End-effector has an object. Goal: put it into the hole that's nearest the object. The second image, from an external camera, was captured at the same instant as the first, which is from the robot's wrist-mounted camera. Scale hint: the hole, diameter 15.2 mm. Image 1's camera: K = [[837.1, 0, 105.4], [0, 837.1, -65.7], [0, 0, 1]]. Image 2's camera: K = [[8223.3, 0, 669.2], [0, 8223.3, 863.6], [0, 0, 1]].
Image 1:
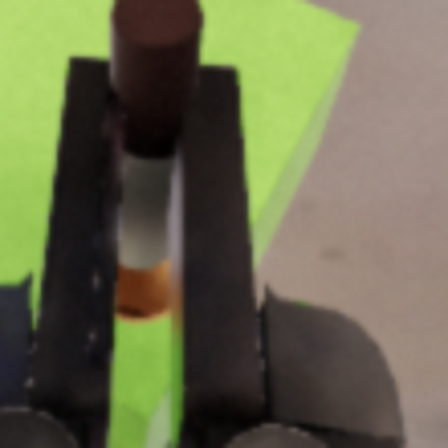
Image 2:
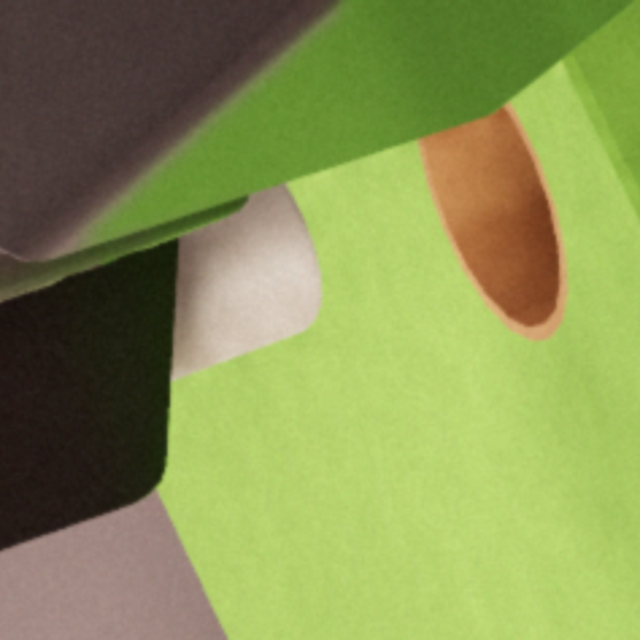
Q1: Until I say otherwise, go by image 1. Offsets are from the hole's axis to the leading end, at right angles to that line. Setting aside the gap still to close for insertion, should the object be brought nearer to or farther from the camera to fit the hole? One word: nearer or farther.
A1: farther
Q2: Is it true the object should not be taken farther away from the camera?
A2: No
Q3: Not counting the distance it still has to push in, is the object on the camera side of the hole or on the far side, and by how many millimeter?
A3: On the camera side, 3 mm.
